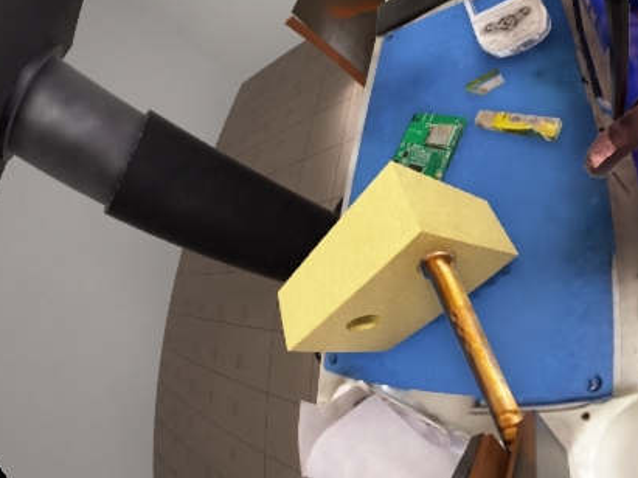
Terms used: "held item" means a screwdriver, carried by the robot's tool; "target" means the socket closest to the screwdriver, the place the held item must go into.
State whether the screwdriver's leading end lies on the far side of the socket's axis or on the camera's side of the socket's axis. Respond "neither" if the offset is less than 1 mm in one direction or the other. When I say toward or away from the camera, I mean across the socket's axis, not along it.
Camera's side

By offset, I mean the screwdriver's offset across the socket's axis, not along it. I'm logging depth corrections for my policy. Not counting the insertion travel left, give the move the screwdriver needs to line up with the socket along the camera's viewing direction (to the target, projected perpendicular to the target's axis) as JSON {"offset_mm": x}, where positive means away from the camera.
{"offset_mm": 7}

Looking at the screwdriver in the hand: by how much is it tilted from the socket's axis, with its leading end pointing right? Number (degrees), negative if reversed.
1

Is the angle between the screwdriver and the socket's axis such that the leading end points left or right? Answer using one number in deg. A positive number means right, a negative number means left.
1

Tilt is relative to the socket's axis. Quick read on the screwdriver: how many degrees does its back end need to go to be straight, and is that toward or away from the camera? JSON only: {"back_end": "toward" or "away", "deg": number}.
{"back_end": "away", "deg": 2}
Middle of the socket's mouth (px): (437, 263)
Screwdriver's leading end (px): (435, 257)
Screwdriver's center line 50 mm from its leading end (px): (484, 368)
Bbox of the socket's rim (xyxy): [416, 250, 457, 275]
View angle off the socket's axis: 63°
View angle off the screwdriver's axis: 61°

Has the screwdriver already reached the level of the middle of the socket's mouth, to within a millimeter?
Yes
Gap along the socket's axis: 1 mm
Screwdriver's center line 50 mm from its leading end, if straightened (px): (486, 368)
